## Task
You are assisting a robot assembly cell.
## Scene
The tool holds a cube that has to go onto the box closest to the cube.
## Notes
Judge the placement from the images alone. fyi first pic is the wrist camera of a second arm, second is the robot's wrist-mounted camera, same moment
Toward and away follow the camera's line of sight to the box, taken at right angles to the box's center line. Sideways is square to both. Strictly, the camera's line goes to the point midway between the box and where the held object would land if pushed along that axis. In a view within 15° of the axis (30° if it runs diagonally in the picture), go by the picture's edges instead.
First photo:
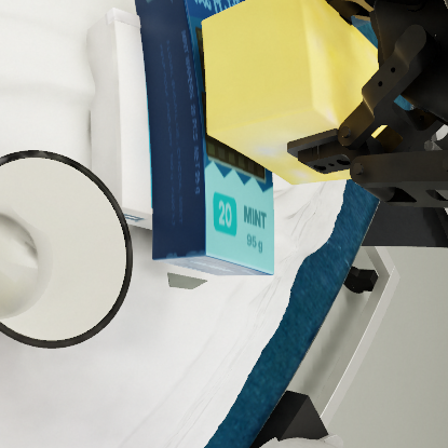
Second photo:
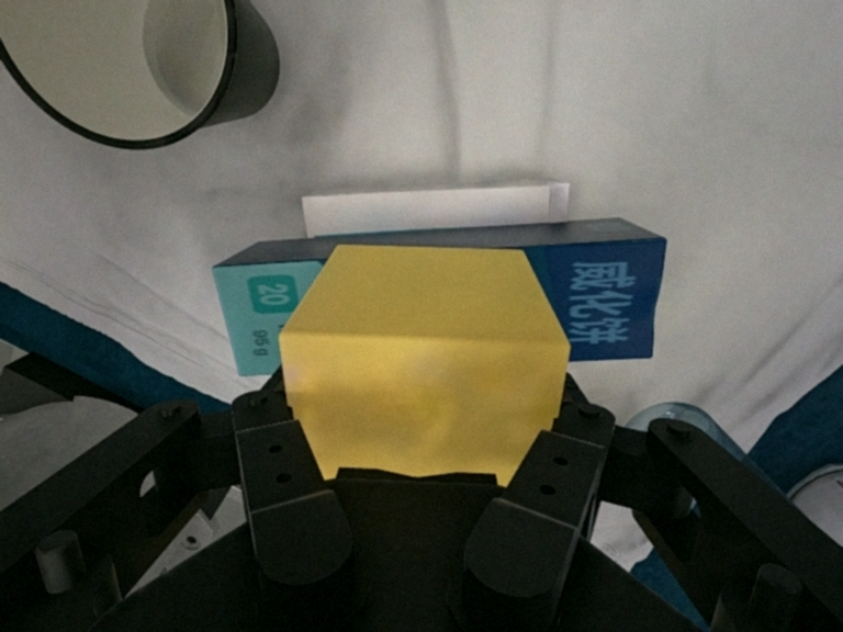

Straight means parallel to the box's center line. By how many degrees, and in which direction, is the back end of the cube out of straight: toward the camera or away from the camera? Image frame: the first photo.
4°, away from the camera
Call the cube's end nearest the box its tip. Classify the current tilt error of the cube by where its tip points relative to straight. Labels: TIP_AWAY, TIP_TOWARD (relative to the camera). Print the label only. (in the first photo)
TIP_TOWARD
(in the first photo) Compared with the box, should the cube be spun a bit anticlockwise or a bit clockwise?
anticlockwise
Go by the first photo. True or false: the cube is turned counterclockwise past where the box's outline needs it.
False
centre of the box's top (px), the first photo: [234, 101]
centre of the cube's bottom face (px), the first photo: [250, 103]
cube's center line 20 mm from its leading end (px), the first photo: [277, 95]
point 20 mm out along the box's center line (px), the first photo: [258, 92]
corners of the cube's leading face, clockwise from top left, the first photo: [199, 20], [287, 78], [292, 186], [205, 134]
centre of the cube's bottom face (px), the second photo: [427, 328]
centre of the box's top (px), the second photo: [434, 313]
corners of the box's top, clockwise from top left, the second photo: [209, 266], [669, 237], [653, 360], [237, 377]
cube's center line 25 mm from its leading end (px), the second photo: [425, 361]
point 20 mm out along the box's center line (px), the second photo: [433, 332]
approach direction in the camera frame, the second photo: [0.05, -0.37, 0.93]
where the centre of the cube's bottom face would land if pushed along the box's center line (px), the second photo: [427, 318]
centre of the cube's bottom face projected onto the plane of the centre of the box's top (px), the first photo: [238, 107]
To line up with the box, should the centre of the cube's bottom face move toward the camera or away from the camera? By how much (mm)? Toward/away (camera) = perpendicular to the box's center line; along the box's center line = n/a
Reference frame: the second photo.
2.6 mm toward
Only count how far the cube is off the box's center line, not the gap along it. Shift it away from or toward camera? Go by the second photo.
Toward
